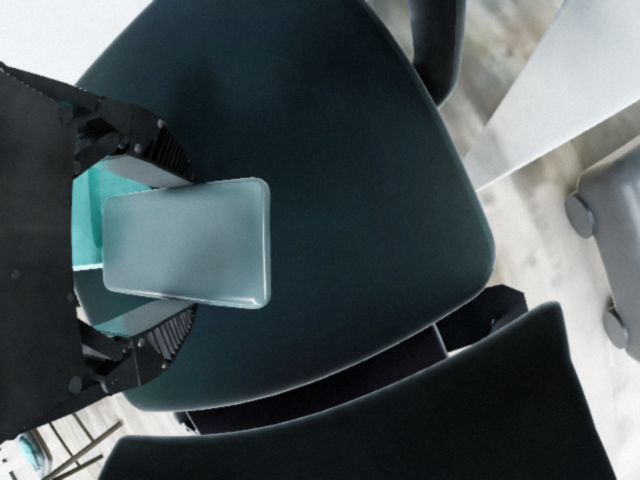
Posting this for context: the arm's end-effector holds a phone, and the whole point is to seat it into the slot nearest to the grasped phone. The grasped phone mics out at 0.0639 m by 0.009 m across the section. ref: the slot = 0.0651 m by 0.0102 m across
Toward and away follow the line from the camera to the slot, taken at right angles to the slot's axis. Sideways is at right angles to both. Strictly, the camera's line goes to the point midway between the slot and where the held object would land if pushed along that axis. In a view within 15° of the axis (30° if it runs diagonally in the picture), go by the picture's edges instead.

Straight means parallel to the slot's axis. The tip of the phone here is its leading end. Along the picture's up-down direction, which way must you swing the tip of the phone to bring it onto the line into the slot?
Downward
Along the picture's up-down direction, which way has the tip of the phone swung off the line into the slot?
Upward
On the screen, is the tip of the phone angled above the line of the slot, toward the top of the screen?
Yes
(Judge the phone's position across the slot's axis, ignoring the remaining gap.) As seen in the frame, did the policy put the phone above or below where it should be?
Below
